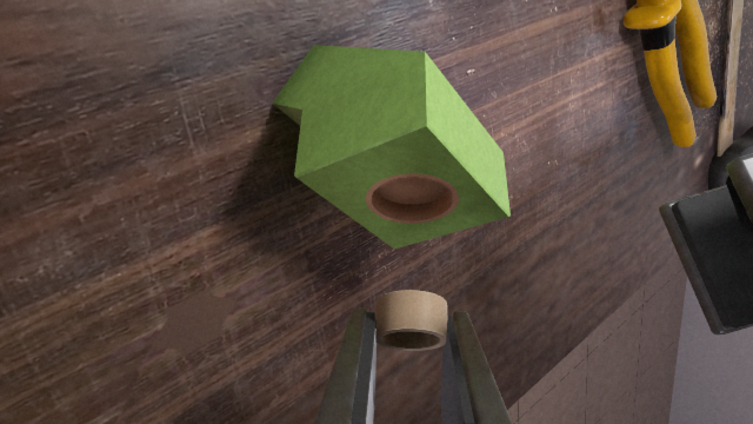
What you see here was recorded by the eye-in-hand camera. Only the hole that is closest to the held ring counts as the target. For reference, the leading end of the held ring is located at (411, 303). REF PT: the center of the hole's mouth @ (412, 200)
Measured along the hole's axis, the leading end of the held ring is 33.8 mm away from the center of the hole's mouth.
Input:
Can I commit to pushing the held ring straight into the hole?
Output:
Yes. It's lined up and straight, so guide it straight in.
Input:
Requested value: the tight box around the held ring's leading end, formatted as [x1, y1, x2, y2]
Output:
[375, 289, 447, 314]
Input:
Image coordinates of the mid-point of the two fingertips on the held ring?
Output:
(408, 356)
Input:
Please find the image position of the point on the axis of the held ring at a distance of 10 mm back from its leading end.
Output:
(410, 337)
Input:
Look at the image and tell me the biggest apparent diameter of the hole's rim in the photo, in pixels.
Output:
82 px
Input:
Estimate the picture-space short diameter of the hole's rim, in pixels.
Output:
44 px
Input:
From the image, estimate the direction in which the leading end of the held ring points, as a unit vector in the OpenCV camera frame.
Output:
[0.04, -0.87, 0.49]
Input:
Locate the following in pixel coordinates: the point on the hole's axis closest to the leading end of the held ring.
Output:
(412, 300)
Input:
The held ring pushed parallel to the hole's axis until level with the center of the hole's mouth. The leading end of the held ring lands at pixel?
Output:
(410, 202)
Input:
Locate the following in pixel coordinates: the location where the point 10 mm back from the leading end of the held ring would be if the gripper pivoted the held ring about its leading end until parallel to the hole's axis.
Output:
(411, 336)
